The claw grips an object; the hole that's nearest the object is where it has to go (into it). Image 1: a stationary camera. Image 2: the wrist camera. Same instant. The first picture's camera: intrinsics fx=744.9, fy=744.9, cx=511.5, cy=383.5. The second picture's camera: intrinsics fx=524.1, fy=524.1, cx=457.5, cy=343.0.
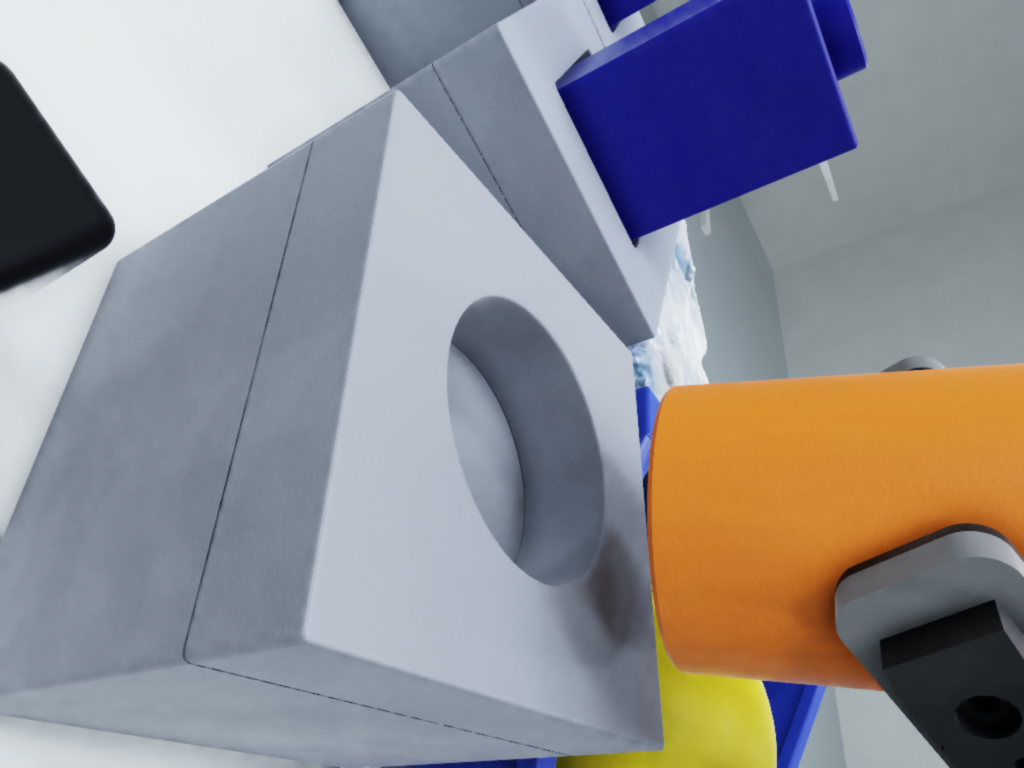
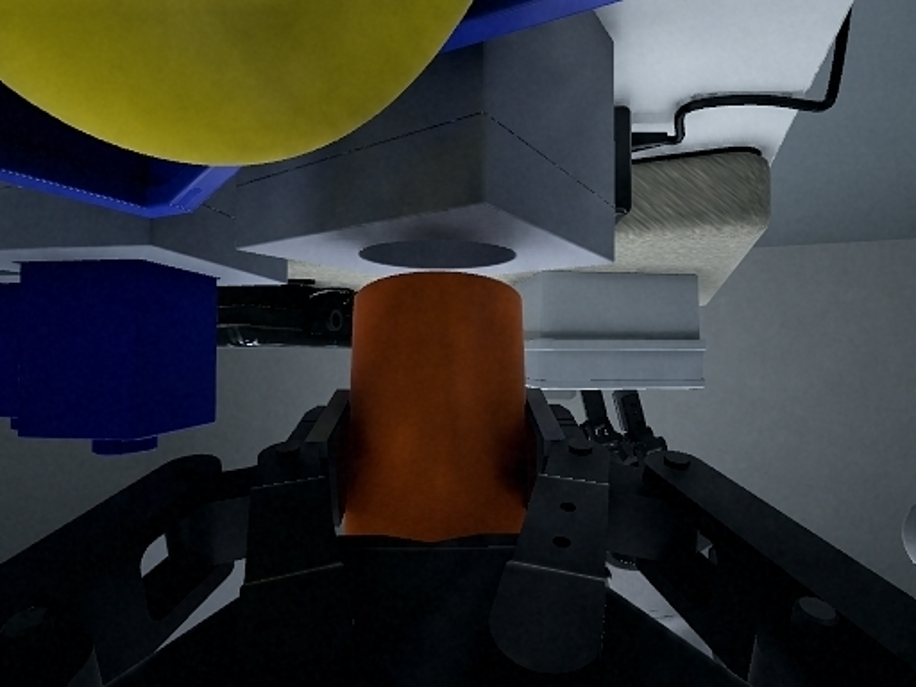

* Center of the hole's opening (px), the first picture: (538, 435)
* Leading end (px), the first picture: (680, 524)
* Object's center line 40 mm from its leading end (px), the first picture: (943, 527)
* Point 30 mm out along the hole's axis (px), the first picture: (698, 387)
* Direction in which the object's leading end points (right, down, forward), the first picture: [-0.91, 0.07, 0.40]
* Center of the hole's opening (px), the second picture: (437, 256)
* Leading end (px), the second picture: (438, 302)
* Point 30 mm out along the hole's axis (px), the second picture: (437, 346)
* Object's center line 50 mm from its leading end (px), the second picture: (438, 479)
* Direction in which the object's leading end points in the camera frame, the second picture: [-0.01, -0.97, 0.26]
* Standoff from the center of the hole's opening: 1.76 cm
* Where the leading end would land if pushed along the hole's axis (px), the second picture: (438, 242)
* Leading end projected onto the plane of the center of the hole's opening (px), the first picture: (590, 543)
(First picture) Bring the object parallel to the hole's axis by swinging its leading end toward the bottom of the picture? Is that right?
Yes
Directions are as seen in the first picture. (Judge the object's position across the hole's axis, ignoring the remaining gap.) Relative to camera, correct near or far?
Near
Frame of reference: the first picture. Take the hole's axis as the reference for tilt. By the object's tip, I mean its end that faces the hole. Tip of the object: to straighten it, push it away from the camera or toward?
Away
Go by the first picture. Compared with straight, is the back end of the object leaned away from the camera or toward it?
Away from the camera
